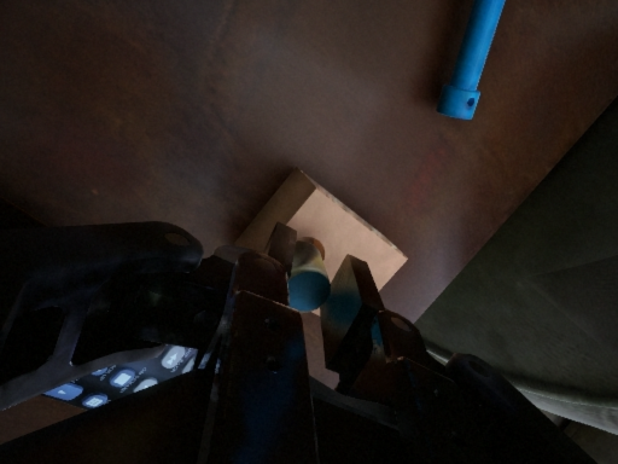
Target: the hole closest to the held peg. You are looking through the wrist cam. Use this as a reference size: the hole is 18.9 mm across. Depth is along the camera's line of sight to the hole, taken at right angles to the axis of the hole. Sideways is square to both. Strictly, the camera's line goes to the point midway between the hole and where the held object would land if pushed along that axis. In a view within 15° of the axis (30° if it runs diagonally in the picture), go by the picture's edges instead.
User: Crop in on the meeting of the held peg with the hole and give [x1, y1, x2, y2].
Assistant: [220, 180, 350, 310]
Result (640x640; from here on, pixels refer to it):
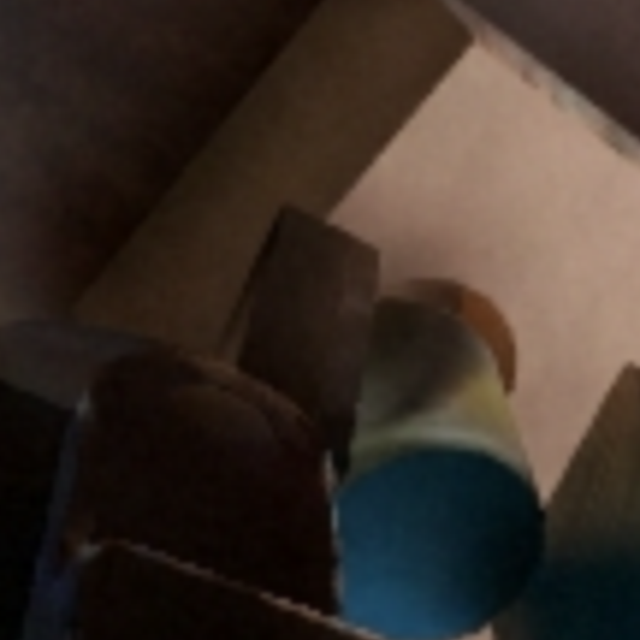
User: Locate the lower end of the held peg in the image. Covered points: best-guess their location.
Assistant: [378, 396]
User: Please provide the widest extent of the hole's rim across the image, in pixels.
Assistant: 248 px
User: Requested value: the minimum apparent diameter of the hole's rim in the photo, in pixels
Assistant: 192 px
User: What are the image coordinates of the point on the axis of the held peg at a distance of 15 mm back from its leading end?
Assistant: [407, 521]
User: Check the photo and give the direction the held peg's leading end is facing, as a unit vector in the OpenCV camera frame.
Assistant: [-0.16, -0.50, 0.85]
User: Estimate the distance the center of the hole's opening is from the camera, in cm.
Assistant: 15.3 cm
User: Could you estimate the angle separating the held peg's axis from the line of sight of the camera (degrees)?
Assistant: 35 degrees
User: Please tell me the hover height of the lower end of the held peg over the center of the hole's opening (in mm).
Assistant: 2.7 mm
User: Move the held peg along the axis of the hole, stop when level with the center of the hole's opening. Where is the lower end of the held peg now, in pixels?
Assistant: [366, 378]
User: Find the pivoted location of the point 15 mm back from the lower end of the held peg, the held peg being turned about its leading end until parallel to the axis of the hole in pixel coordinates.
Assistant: [452, 512]
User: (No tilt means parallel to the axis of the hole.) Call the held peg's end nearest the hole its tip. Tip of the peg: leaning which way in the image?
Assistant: Right
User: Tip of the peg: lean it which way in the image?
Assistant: Left
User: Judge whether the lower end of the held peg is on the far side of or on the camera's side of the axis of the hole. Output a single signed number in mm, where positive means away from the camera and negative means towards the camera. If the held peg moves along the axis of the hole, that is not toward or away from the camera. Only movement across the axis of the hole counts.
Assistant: -2.7
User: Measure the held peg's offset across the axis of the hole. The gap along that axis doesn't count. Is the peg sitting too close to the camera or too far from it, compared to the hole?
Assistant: Too close
